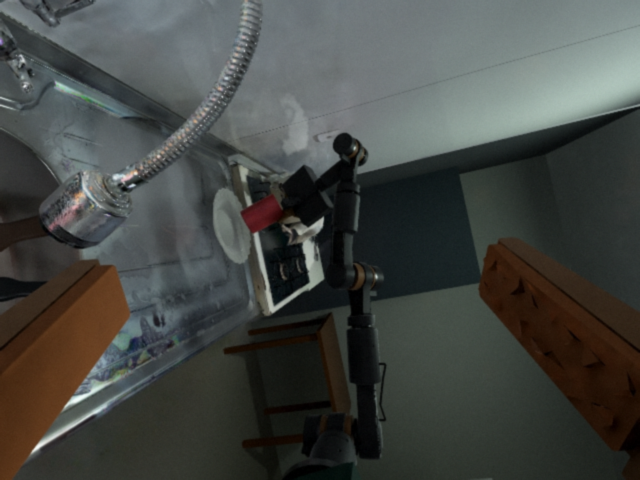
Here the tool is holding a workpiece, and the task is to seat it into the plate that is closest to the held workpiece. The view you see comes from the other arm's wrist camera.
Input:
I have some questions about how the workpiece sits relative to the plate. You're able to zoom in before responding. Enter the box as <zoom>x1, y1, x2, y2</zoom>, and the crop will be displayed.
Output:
<zoom>160, 150, 310, 300</zoom>
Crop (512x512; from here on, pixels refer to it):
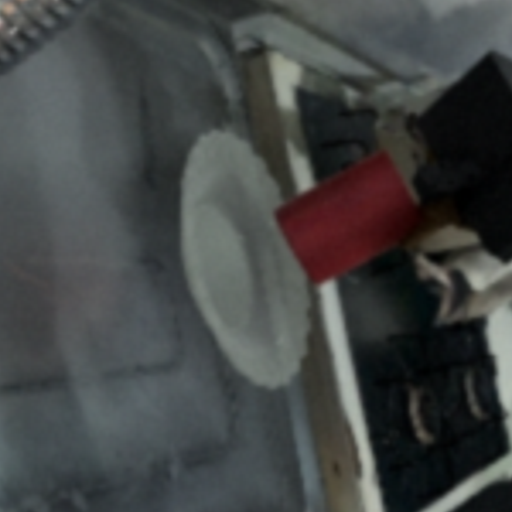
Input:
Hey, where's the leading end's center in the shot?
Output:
(295, 248)
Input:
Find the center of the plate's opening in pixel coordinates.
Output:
(252, 259)
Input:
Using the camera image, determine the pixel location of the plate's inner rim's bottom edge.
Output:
(281, 377)
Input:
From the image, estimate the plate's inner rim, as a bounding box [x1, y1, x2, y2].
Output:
[188, 140, 305, 378]
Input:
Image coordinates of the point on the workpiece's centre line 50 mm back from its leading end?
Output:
(347, 219)
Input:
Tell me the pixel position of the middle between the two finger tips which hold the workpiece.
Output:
(401, 240)
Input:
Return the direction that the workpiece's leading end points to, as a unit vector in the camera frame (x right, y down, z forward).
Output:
[-0.87, 0.48, -0.05]
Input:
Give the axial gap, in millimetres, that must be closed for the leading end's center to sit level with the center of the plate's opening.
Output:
Unclear from this far: roughly 0 to 47 mm. A closer look would settle it.
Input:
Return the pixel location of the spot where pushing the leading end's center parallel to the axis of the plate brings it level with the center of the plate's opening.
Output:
(257, 256)
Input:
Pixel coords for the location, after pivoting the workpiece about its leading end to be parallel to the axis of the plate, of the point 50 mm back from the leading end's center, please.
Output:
(350, 235)
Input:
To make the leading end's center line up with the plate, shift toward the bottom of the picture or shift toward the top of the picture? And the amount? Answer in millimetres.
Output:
Hard to tell from this view: somewhere between 6 mm up and 6 mm down. A closer look or another angle would help.
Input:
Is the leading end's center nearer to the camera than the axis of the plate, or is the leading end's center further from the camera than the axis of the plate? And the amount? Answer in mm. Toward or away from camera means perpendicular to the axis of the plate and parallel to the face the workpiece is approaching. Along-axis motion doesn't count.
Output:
Hard to tell from this view: somewhere between 2 mm nearer and 27 mm further. I'd look again from closer, or from another side.
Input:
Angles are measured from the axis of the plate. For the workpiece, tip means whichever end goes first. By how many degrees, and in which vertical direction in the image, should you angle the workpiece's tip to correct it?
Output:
16° up
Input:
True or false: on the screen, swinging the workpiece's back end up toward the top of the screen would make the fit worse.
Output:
True
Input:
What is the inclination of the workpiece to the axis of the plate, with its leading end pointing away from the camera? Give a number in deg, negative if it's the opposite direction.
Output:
-15
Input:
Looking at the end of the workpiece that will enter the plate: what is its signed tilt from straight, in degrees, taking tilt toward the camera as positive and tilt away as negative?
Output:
15°
